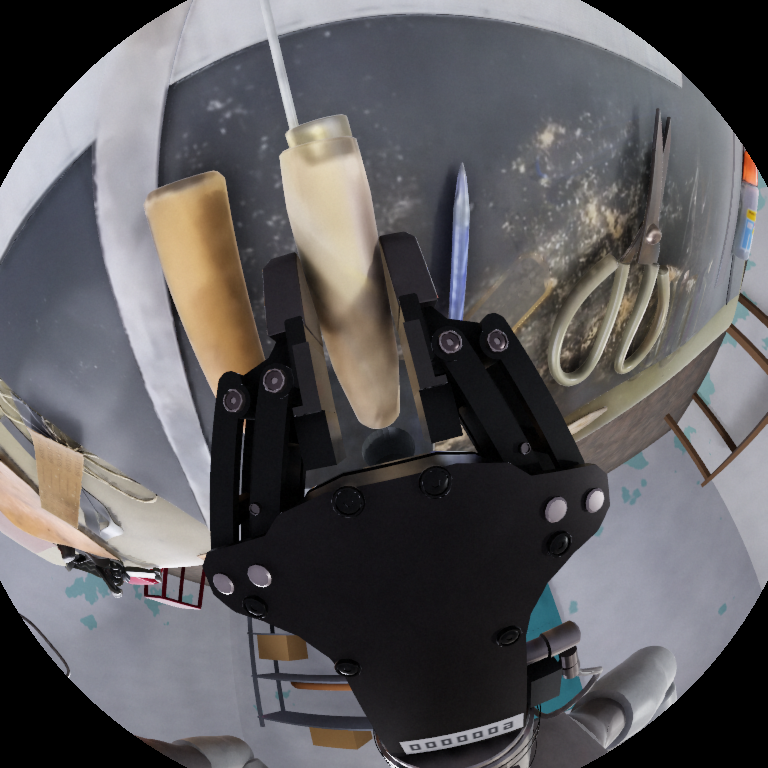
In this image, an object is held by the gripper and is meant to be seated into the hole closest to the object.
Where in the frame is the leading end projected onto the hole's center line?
(381, 420)
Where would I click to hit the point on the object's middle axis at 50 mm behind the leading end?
(347, 293)
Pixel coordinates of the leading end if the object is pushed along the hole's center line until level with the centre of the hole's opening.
(386, 444)
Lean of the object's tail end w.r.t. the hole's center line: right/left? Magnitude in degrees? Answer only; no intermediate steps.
0°
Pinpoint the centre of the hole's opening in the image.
(388, 448)
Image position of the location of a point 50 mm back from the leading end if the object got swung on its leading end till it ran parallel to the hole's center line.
(349, 294)
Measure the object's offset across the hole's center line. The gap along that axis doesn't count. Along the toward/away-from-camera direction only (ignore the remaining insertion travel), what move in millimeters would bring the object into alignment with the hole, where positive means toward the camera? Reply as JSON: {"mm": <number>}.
{"mm": 2}
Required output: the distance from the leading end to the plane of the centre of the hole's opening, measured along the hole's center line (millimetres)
19 mm
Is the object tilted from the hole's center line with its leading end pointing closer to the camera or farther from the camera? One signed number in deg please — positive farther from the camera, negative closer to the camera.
-1
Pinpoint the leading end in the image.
(379, 415)
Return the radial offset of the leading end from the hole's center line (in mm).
2 mm
